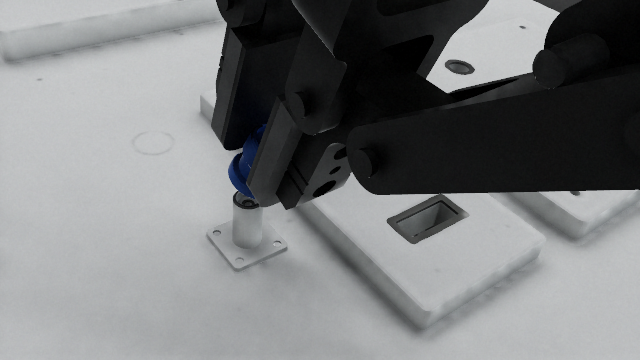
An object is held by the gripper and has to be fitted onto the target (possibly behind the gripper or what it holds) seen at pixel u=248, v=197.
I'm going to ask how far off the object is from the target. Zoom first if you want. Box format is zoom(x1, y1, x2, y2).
zoom(200, 130, 300, 230)
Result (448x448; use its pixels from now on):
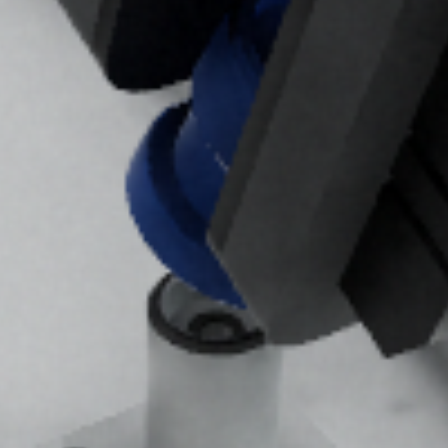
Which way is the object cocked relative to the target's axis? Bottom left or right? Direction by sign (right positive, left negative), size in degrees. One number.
-21
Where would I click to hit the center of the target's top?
(217, 301)
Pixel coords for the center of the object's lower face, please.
(235, 218)
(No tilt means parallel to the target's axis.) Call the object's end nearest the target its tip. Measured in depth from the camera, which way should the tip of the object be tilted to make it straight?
Toward the camera
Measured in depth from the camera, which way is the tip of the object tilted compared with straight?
Away from the camera
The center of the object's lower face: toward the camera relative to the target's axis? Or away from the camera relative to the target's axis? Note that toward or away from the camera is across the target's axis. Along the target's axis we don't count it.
Away
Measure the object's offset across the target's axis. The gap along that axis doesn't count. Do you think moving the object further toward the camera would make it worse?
No
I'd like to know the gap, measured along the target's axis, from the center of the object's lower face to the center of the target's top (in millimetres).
4.1 mm
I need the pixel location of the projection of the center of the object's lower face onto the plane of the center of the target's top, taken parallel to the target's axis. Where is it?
(233, 270)
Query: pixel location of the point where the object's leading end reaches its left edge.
(121, 184)
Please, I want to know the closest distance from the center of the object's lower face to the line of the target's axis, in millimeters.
3.1 mm
